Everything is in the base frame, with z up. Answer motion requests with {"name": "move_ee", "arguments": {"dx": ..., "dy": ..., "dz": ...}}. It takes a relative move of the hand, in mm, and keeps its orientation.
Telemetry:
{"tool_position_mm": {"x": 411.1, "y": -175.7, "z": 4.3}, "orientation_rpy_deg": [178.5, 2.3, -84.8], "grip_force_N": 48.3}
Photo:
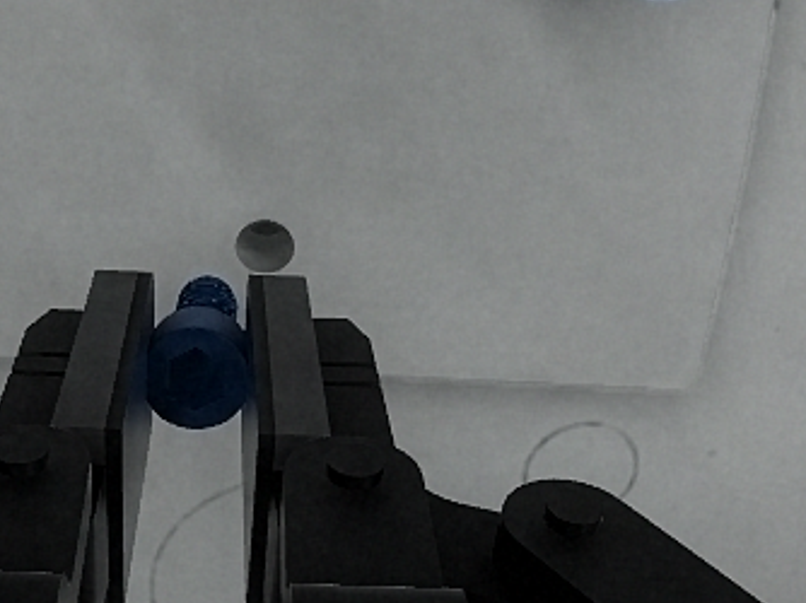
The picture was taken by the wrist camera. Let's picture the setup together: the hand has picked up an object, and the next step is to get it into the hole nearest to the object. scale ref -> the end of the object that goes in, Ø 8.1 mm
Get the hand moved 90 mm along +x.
{"name": "move_ee", "arguments": {"dx": 90.0, "dy": 0.0, "dz": 0.0}}
